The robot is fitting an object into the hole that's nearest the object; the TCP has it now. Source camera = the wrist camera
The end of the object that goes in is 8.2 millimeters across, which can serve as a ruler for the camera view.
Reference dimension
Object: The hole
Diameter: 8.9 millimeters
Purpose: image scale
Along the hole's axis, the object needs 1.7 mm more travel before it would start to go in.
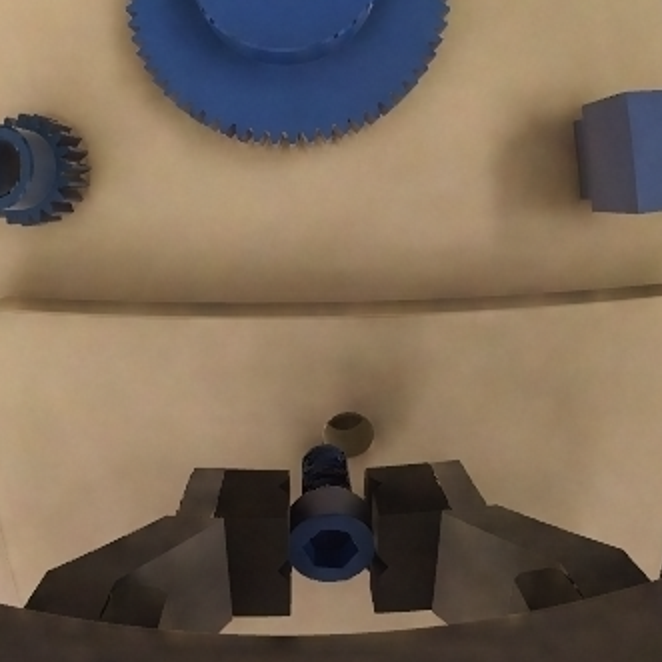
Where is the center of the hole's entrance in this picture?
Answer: [348, 435]
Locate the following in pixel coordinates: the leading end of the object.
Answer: [324, 462]
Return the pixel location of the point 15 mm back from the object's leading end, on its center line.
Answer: [326, 503]
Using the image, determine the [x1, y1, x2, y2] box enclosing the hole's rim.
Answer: [323, 413, 372, 457]
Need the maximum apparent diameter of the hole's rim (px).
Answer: 50
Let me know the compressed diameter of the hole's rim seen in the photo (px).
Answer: 44
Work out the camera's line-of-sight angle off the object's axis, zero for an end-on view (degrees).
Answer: 27
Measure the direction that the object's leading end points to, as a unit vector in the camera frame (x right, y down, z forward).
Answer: [0.00, 0.00, 1.00]
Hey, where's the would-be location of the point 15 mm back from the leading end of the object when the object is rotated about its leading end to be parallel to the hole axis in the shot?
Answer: [327, 502]
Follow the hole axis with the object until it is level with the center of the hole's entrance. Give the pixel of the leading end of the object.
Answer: [324, 459]
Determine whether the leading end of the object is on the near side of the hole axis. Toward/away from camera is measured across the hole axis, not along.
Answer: No
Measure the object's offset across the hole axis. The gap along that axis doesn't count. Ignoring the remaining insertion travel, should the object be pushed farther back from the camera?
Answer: No.
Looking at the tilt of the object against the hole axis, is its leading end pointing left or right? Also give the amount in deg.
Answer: 0°
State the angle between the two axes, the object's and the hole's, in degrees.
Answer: 1
